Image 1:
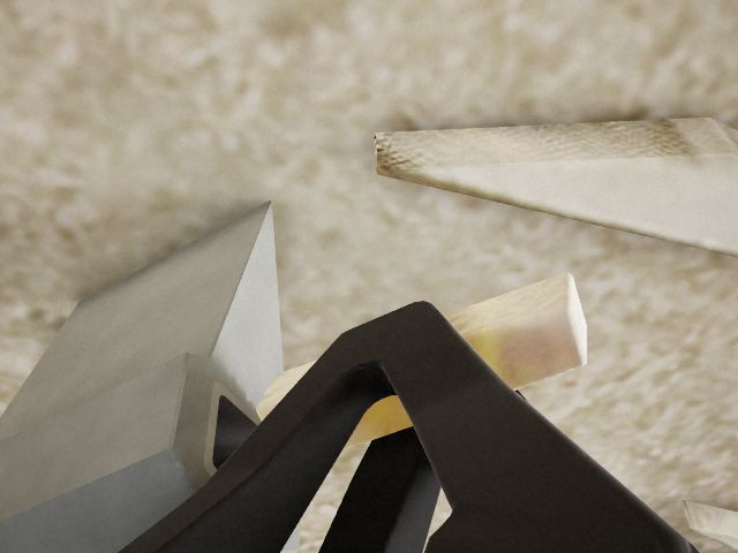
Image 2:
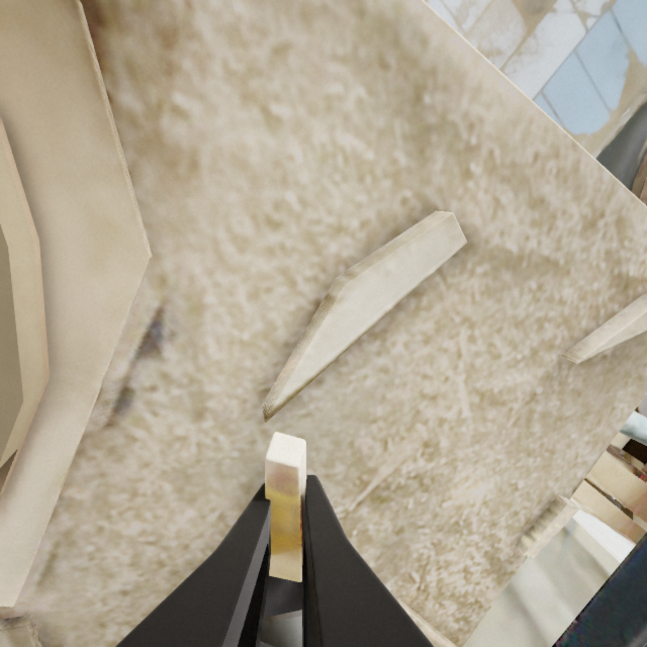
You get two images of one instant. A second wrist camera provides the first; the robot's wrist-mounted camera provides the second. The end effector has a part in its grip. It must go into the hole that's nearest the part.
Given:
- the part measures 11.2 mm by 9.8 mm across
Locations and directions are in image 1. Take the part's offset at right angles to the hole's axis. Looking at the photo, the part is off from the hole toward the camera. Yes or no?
No
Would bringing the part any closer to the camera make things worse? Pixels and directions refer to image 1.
No
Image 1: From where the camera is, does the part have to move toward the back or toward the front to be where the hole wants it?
front
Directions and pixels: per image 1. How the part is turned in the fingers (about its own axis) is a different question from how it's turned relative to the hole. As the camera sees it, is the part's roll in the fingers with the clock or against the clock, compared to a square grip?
with the clock
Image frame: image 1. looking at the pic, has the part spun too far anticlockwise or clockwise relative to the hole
clockwise
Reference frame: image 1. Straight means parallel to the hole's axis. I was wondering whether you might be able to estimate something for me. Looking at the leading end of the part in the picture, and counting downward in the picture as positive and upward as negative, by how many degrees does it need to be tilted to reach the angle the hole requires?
+3°
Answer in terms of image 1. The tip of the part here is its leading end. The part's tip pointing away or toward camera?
away
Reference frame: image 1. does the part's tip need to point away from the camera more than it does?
no
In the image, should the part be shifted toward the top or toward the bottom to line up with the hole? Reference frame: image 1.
Toward the bottom
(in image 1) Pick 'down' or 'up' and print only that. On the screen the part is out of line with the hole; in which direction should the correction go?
down
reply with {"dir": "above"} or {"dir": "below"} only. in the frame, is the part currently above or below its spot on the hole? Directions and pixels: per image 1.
{"dir": "above"}
